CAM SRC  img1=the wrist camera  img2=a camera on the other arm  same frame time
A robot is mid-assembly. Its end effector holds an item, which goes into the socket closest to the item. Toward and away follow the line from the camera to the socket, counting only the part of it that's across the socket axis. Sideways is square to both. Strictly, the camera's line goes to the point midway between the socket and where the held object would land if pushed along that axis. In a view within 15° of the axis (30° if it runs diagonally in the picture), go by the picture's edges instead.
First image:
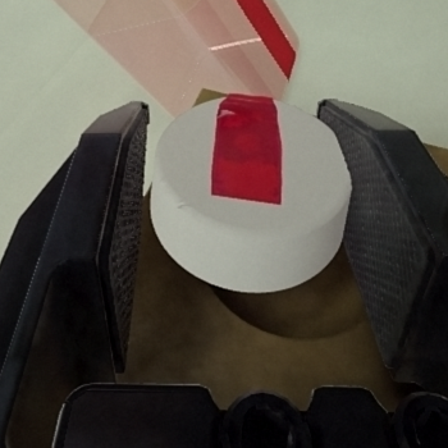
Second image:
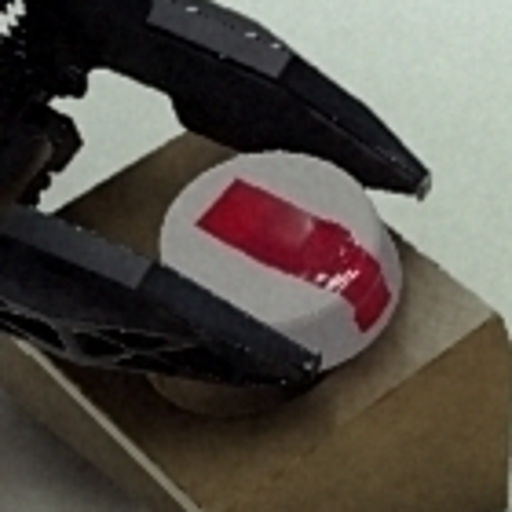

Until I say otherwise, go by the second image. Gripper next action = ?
Tilt the item's tail end 12.3° farther from the camera, pivoting on its leading end. Move the item 10.0 mm left and 2.1 mm closer to the camera. Then slide it straight in.
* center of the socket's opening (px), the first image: (292, 230)
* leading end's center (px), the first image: (246, 202)
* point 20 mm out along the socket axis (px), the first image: (299, 179)
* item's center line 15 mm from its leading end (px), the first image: (252, 151)
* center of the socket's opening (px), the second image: (252, 327)
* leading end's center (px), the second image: (290, 282)
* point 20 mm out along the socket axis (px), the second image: (209, 251)
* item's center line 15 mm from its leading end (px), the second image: (269, 235)
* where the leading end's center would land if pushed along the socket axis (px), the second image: (299, 298)
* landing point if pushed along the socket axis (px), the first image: (246, 212)
